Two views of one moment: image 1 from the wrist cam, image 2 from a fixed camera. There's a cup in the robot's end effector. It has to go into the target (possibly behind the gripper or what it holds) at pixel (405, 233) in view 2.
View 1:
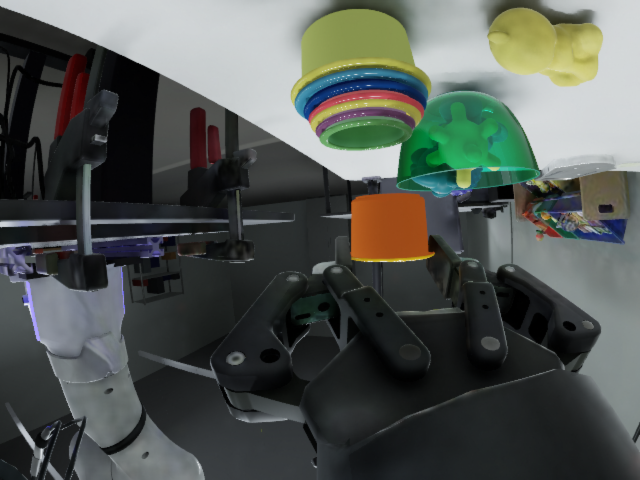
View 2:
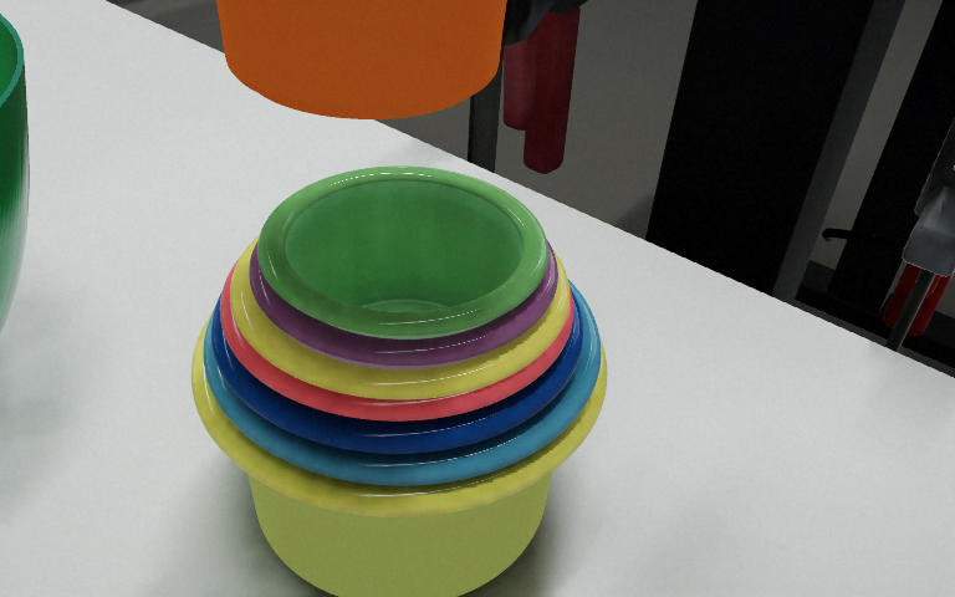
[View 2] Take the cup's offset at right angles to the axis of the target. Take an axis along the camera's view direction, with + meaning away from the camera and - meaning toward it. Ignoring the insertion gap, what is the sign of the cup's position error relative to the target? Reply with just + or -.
-

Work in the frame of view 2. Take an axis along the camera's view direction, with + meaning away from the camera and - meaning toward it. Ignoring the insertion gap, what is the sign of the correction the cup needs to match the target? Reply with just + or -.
+

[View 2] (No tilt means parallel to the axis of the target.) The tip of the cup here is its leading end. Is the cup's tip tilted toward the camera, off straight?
Yes.

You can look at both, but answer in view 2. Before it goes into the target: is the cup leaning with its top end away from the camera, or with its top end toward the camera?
away

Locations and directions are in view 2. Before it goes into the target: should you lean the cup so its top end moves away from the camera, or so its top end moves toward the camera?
toward

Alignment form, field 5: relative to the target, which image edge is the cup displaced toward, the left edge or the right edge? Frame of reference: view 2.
Left edge

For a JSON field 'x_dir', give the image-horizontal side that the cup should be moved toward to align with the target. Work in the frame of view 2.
right

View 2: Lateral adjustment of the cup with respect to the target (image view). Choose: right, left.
Right
